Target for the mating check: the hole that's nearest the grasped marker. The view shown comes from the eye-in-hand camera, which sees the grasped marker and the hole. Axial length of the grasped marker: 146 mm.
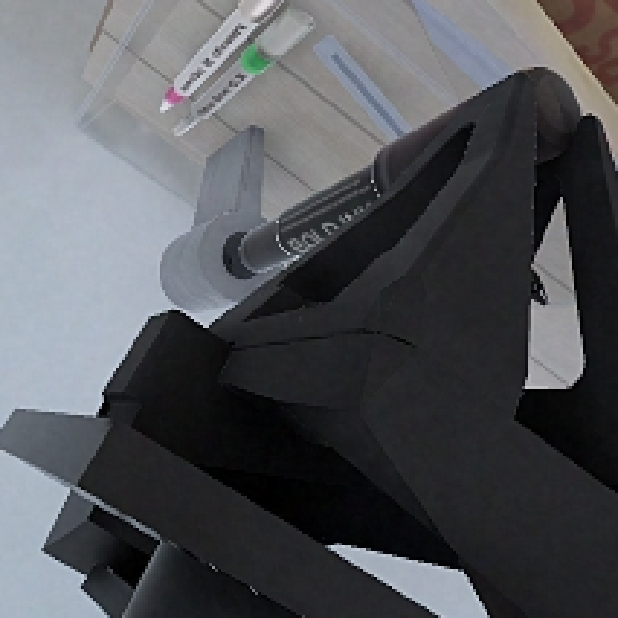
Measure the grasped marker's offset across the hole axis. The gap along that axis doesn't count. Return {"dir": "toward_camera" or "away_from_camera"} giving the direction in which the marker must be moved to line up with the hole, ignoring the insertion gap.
{"dir": "away_from_camera"}

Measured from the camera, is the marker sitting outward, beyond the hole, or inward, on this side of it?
Inward

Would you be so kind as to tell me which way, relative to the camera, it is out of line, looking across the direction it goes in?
Toward the camera

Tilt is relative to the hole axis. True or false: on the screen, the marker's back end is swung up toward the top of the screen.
True

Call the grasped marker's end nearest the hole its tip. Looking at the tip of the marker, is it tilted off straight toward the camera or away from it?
Toward

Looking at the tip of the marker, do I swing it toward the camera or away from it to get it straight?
Away

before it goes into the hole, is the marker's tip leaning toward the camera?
yes
